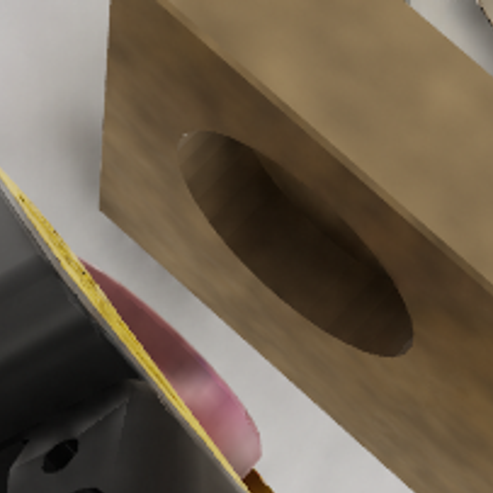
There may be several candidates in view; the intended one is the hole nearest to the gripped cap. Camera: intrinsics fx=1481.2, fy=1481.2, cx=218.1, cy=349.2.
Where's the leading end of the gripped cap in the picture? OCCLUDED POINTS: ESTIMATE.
(153, 351)

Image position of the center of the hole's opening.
(291, 247)

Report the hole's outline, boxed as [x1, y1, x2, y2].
[177, 130, 412, 357]

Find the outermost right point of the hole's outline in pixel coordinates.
(403, 354)

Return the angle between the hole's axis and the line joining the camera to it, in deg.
71.1°

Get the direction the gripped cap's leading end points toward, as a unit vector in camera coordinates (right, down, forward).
[0.66, -0.71, 0.23]

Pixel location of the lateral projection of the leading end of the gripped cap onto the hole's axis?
(167, 378)

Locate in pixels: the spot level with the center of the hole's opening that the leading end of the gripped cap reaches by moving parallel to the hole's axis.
(282, 217)

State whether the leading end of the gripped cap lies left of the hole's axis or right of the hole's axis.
left

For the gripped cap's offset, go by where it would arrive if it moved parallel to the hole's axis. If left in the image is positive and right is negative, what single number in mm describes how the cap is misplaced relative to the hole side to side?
+3 mm

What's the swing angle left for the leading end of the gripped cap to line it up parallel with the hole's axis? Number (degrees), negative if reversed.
-0.6

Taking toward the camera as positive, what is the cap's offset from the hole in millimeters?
5 mm

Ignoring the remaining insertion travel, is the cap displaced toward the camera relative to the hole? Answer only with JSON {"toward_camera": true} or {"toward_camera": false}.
{"toward_camera": true}

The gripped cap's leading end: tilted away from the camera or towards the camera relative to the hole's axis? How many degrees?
towards, 0.8°

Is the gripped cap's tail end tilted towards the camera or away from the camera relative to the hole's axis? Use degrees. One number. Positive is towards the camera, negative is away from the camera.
-0.8
